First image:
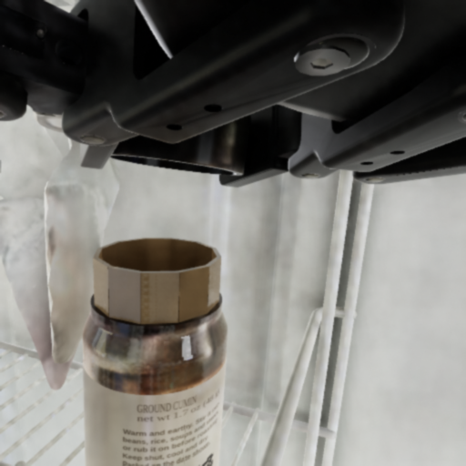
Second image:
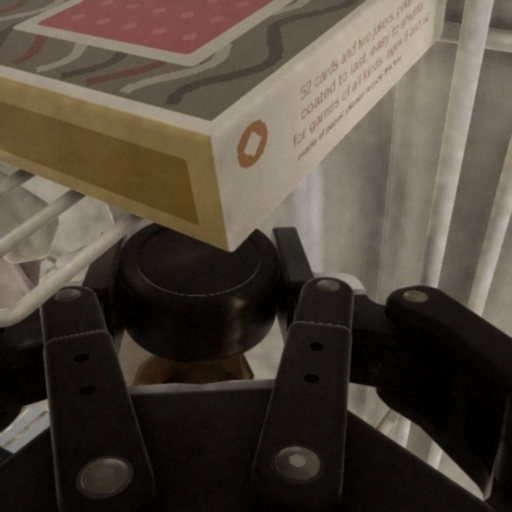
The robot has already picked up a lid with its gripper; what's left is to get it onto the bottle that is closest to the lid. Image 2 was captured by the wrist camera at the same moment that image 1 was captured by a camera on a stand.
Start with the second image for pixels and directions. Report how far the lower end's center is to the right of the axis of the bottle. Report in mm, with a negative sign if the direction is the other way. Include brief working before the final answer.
Lower end at [199, 307], bottle at [191, 383]
Gap along the axis ≈ 26.1 mm
Pushed straight on, it lands at [211, 362]
Its miss has a component of 24.0 px right
Scale that way ≈ 3.21 px/mm
Offset = 24.0 / 3.21 = 7.5 mm
So: 7.5
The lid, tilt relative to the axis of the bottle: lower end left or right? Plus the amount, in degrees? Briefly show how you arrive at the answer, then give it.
Lower end at [199, 307]
10 mm back along its center line: [199, 280]
If it were straight, that would be at [194, 282]
The difference has a component of 4.9 px right
At about 3.62 px/mm, that's 4.9 / 3.62 = 1.4 mm
Its back end leans asin(1.4 / 10) = 8° that way, so its lower end points left
So: Left, 8 degrees
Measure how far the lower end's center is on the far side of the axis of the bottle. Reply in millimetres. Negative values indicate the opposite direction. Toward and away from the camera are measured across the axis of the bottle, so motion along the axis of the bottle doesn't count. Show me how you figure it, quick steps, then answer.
The second image: lower end at [199, 307], bottle at [191, 383]
The first image: lower end at [174, 165], bottle at [159, 252]
Let g be the gap along the axis, d the offset away from the second image's camera, and s the offset to the right in the second image
s ≈ 7.5 mm
In the second image it looks 20.2 mm out along the axis: 0.6 g + 0.8 d - 0.03 s = 20.2
In the first image it looks 27.4 mm out along the axis: 0.96 g + 0.27 d + 0.12 s = 27.4
Solving: g = 25.9 mm, d = 6.1 mm
So: 6.1
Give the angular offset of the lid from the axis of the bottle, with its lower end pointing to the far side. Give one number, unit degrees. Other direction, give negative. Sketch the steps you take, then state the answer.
If it were straight, the lid would be seen about 44° from end-on
It's seen about 49° from end-on
Its back end leans 49 - 44 = 5° to the far side, so its lower end points to the near side
So: -5
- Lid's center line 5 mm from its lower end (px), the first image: [176, 150]
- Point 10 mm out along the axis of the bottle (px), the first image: [159, 220]
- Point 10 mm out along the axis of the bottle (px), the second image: [186, 364]
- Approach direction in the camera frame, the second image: [0.08, 0.74, 0.67]
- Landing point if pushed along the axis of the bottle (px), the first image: [172, 244]
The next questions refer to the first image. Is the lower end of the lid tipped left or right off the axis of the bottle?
Left
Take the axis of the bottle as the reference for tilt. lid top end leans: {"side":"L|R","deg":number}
{"side":"R","deg":5}
